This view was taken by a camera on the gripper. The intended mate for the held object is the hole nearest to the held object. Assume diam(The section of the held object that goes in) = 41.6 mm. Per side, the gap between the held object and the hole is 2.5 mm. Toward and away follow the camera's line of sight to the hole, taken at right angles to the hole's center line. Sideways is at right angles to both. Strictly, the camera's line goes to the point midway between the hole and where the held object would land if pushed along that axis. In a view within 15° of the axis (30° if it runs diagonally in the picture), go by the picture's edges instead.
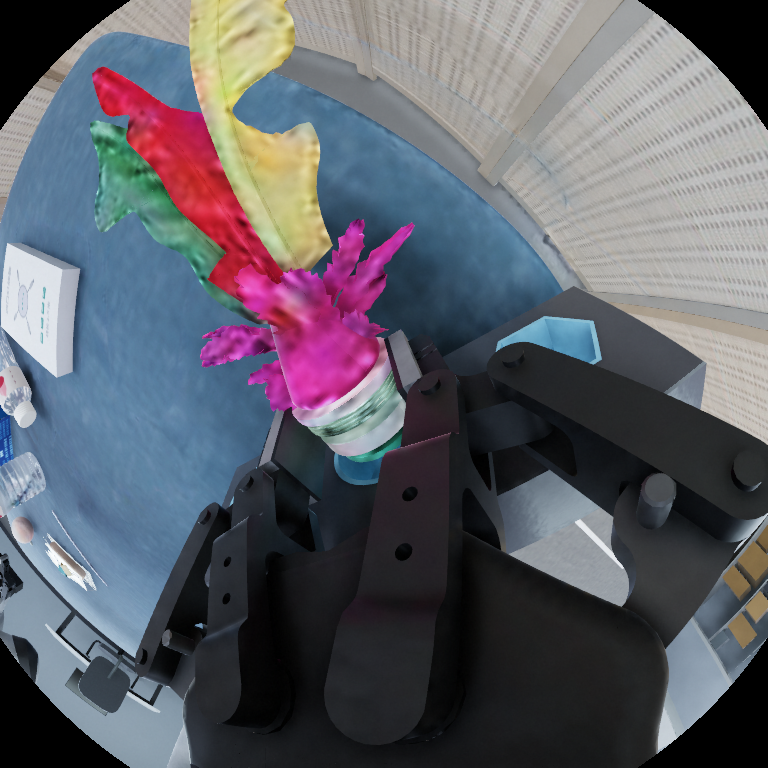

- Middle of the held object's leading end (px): (379, 426)
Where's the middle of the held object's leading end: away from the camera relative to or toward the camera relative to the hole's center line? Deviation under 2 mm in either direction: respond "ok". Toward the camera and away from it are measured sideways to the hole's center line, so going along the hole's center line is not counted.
Toward
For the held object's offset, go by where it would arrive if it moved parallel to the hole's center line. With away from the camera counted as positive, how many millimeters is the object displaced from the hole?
-5 mm
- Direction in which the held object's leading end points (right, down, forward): [0.51, 0.72, 0.47]
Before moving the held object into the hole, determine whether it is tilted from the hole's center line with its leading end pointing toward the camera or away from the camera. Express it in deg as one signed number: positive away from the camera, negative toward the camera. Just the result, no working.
1
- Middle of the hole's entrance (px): (384, 433)
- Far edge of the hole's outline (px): (367, 411)
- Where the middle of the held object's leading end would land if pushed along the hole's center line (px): (389, 438)
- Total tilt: 1 deg
